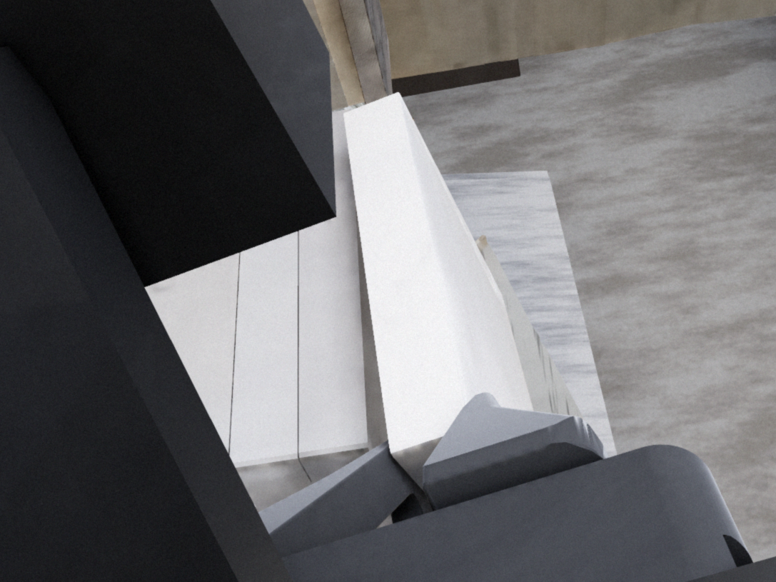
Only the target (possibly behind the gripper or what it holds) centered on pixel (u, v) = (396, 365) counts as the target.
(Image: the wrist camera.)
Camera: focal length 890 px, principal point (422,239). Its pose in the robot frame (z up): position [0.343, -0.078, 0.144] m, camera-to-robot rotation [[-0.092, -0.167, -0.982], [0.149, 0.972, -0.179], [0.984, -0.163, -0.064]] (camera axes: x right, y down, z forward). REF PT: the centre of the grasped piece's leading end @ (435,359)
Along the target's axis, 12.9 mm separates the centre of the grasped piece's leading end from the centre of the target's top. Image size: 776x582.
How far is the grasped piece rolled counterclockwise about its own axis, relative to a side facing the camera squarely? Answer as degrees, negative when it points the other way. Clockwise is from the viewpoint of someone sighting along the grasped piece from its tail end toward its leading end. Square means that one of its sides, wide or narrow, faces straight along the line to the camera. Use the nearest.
-33
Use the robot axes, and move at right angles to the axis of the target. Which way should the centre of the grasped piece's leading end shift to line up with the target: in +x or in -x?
-x
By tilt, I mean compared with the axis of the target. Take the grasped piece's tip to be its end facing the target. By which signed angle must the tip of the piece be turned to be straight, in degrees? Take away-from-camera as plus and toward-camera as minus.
-7°
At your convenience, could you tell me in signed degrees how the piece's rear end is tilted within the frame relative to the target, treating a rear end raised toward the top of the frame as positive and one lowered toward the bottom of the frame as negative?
+9°
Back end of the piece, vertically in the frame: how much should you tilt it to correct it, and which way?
9°, down
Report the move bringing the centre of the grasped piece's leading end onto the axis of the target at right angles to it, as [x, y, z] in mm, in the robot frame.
[-22.9, -1.2, 0.0]
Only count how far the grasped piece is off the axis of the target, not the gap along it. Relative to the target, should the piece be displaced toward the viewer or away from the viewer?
Away from the viewer
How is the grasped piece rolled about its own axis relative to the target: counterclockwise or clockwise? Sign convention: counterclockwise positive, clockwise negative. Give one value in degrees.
-1
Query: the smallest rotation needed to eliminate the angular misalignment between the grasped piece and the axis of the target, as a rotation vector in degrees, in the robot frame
[-9, -7, 0]
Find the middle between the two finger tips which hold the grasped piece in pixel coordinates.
(454,441)
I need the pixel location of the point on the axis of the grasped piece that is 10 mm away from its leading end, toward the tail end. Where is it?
(472,346)
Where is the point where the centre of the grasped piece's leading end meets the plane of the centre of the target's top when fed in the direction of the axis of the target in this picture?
(386,367)
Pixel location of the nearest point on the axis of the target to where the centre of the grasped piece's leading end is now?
(441,357)
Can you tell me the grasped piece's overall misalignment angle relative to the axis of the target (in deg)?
11°
